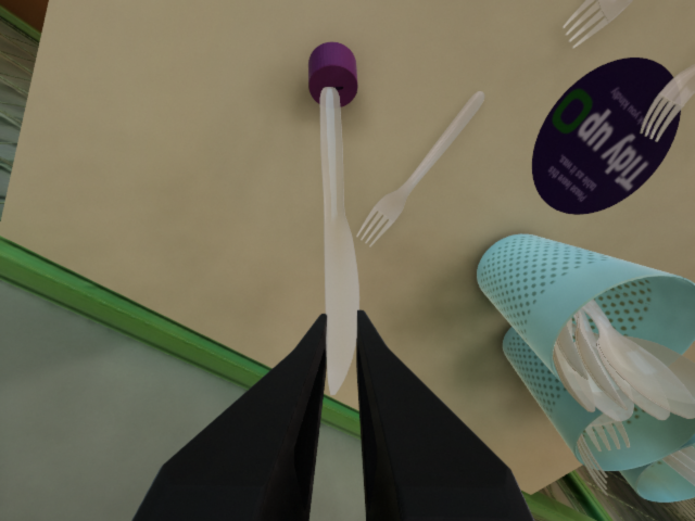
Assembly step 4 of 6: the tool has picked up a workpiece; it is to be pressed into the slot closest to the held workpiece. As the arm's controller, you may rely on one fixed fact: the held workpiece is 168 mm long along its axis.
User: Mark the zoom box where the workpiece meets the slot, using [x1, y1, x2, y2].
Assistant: [280, 50, 390, 160]
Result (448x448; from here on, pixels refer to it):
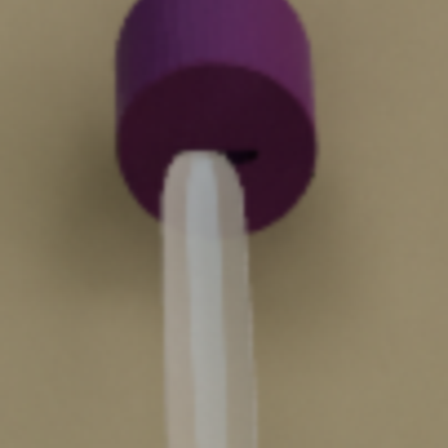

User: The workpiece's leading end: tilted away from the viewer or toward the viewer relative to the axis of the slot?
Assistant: Away

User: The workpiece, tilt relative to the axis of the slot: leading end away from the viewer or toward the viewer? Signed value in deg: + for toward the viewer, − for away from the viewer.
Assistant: -6

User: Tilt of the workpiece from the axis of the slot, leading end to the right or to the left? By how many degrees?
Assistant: Left, 1°

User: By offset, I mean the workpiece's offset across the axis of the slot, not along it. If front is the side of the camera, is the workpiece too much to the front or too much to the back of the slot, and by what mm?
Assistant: Too much to the front, 5.8 mm.
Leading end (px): x=200, y=152
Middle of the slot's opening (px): x=217, y=159
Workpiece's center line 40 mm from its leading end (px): x=211, y=368
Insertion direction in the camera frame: [-0.05, -0.98, 0.19]
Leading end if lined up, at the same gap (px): x=218, y=185
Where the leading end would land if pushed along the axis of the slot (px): x=199, y=125
